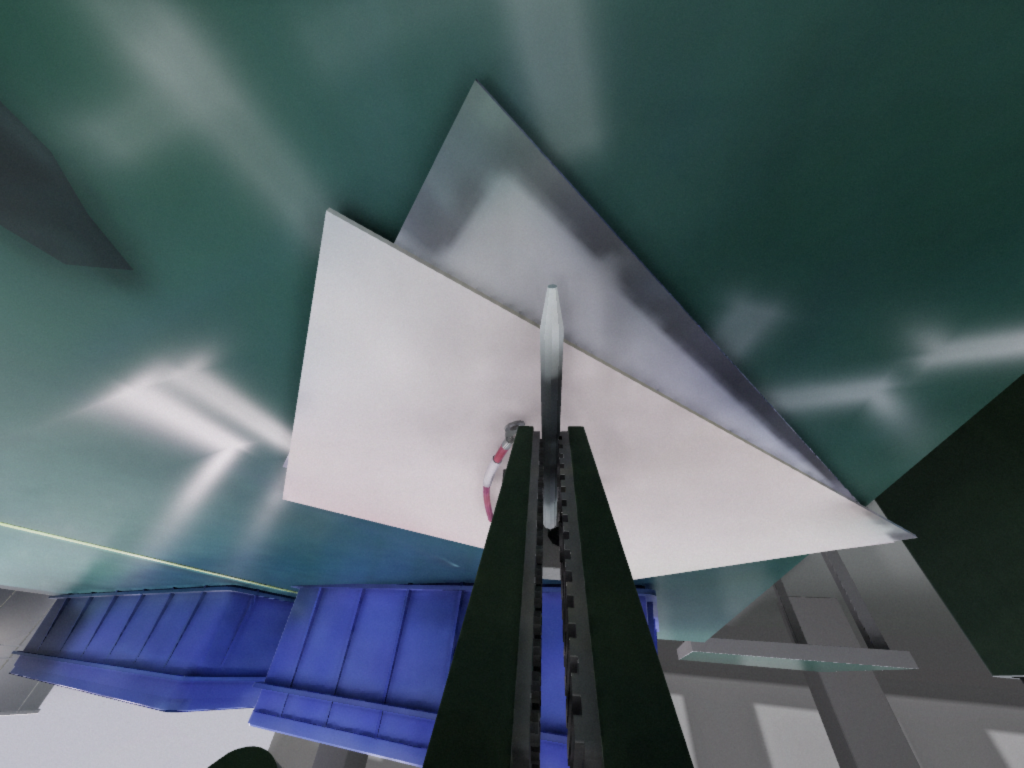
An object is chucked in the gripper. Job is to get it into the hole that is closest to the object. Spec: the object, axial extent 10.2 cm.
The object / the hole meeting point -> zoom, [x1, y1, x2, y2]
[490, 470, 590, 570]
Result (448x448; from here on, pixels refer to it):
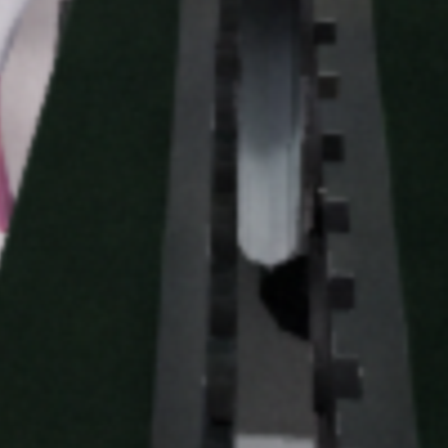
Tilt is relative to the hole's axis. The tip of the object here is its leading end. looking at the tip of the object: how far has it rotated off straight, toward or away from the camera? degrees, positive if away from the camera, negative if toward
-8°
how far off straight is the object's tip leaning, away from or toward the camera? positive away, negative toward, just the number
-8°
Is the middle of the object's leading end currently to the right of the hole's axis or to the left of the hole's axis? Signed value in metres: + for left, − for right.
+0.0050
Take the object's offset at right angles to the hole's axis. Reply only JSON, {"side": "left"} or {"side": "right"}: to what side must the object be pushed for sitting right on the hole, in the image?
{"side": "right"}
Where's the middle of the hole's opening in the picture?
[316, 280]
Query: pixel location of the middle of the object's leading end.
[267, 240]
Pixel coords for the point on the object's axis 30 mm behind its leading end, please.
[269, 58]
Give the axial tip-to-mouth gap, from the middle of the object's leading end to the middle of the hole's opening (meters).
0.0090 m
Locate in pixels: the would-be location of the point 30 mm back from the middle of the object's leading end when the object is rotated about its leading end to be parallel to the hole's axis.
[275, 109]
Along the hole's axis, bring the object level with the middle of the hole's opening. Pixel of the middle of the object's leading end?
[265, 271]
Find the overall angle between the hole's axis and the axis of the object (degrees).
8°
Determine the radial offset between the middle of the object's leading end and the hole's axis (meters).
0.0050 m
